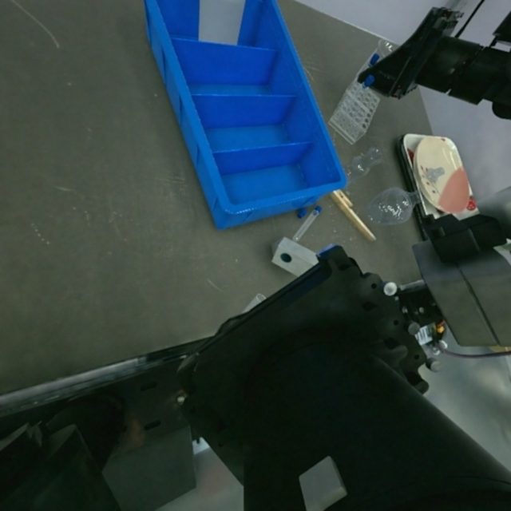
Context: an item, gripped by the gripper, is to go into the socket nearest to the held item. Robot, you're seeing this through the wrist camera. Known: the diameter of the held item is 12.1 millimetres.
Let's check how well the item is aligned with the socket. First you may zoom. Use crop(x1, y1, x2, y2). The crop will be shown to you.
crop(220, 230, 320, 330)
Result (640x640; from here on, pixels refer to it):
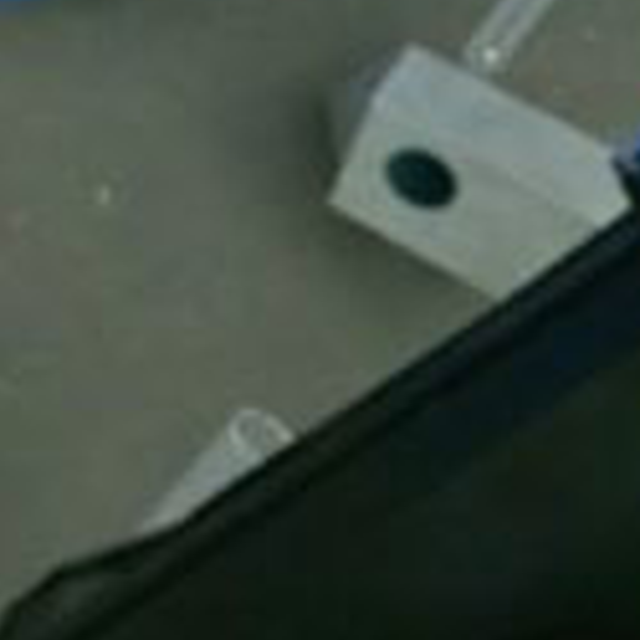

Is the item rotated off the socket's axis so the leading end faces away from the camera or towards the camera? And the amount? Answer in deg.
Unclear from this view: probably between 0° and 29° away. I'd look again from closer, or from another side.

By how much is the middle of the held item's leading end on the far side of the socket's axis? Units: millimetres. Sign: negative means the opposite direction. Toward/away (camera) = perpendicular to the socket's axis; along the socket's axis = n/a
-1
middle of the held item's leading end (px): [262, 438]
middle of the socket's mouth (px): [421, 179]
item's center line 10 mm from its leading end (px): [231, 475]
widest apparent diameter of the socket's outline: 70 px
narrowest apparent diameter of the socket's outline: 50 px
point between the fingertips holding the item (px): [138, 608]
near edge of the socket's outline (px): [434, 157]
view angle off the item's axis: 54°
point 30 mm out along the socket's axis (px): [367, 265]
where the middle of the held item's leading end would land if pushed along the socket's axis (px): [423, 178]
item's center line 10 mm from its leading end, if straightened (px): [235, 480]
